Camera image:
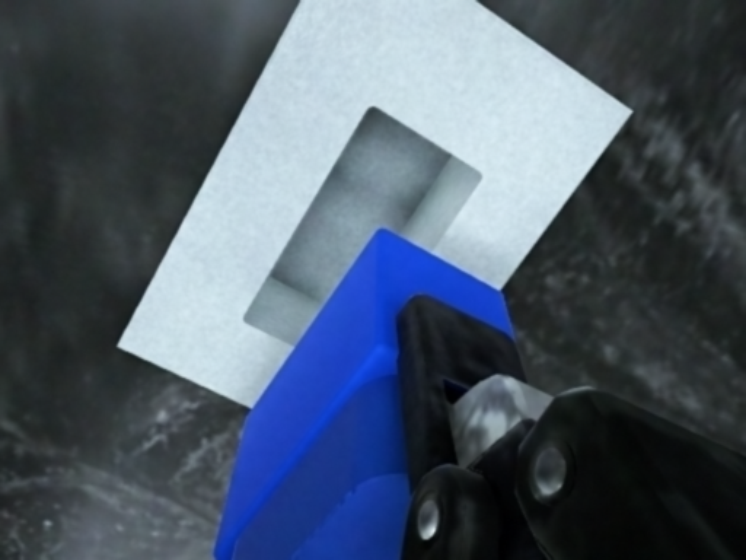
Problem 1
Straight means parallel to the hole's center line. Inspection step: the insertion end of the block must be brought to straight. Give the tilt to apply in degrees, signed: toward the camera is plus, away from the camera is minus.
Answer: -9°
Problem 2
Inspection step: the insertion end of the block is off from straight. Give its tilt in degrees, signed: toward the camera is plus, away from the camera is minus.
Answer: 9°
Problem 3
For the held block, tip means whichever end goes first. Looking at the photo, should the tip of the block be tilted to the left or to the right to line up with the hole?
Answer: To the left.
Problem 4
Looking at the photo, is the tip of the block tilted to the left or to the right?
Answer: To the right.
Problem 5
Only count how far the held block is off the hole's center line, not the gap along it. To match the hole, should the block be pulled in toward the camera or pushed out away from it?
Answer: Pulled in
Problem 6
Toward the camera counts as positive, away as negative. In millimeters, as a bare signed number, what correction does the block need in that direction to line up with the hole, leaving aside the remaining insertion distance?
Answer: 18
